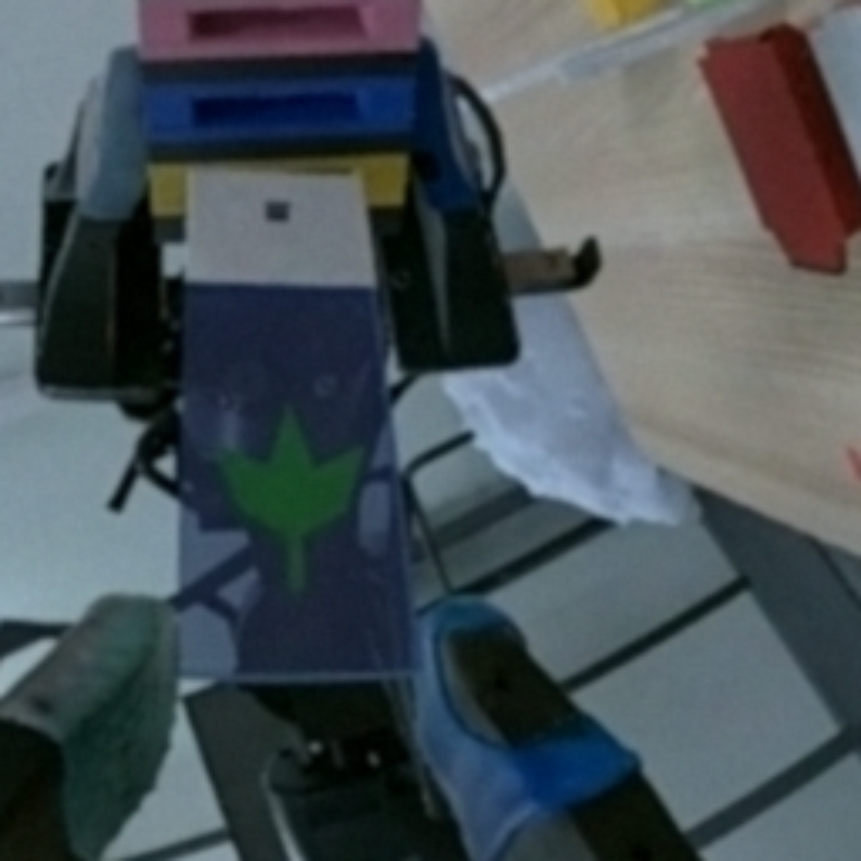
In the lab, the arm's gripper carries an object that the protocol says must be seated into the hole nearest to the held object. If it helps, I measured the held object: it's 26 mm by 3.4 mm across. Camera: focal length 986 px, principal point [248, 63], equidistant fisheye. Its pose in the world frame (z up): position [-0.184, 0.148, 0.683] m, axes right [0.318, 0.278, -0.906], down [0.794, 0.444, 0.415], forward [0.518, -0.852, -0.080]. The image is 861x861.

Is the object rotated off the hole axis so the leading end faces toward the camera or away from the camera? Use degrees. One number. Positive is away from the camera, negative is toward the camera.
-5

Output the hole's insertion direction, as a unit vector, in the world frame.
[0.00, -0.97, -0.25]

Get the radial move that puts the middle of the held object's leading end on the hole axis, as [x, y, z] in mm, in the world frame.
[-2.1, 0.6, -2.6]

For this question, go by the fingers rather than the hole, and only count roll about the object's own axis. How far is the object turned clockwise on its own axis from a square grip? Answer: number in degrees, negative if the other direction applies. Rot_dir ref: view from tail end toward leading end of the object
6

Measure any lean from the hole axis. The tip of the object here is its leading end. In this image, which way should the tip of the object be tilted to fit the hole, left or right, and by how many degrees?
Left, 2 degrees

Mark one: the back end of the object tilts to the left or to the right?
left

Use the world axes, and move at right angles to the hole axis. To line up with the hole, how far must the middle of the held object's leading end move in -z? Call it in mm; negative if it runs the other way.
3

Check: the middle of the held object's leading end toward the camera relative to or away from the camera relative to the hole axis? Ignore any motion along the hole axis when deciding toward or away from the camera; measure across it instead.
away

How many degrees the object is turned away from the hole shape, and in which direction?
4° clockwise

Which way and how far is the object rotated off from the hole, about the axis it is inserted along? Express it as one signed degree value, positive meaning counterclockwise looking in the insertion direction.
-4°
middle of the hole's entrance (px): [280, 109]
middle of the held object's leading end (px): [275, 179]
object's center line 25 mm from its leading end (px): [282, 308]
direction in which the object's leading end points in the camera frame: [-0.02, -0.61, 0.79]
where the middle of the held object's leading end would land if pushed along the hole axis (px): [269, 123]
